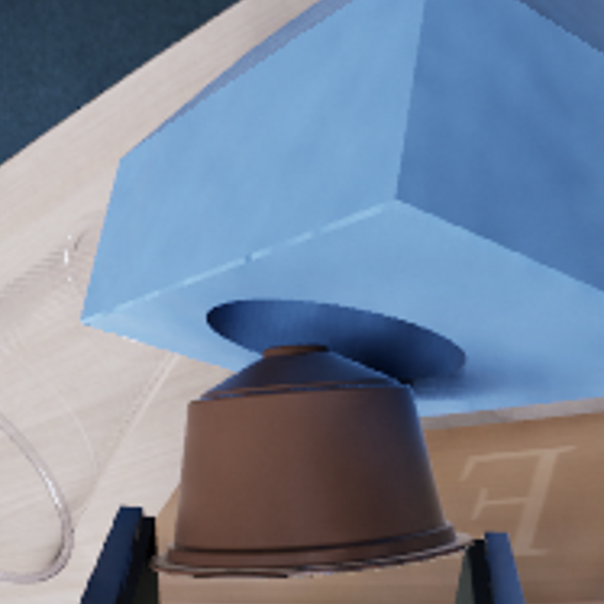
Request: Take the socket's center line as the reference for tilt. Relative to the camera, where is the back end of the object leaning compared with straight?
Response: Away from the camera
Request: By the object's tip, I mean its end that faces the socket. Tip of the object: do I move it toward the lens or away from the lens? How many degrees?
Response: Away from the lens, 9°
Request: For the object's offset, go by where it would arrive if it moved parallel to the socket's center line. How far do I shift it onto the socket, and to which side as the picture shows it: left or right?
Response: 6 mm to the right
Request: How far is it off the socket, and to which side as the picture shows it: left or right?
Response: 6 mm to the left
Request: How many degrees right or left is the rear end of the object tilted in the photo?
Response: 14° right.
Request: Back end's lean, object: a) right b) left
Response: a
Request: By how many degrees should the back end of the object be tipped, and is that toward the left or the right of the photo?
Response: 14°, toward the left.
